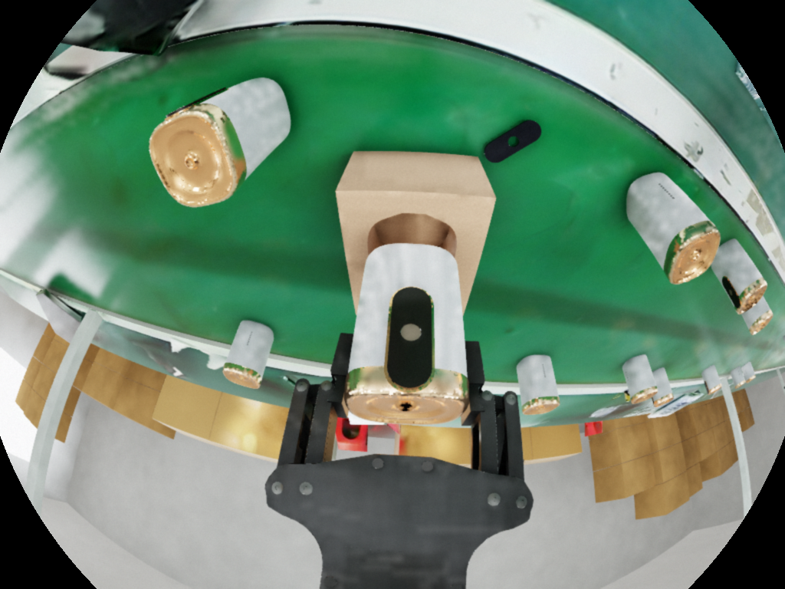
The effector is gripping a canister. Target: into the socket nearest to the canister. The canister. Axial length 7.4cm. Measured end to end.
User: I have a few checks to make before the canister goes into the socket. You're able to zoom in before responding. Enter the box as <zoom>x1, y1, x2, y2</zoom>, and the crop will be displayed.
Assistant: <zoom>240, 70, 610, 440</zoom>
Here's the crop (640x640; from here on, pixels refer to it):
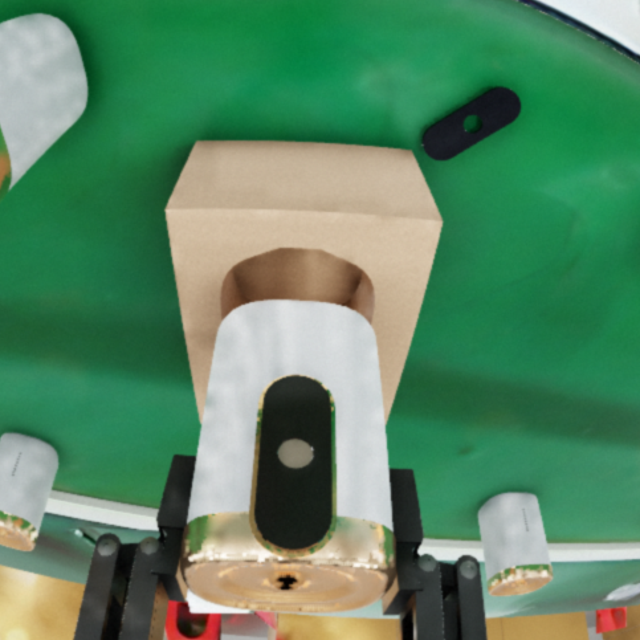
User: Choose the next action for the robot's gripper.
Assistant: It's lined up and straight, so guide it straight in.
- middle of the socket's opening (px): (296, 316)
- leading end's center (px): (295, 355)
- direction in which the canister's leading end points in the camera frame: [0.06, -0.79, 0.61]
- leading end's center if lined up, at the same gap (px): (295, 354)
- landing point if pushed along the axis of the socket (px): (296, 316)
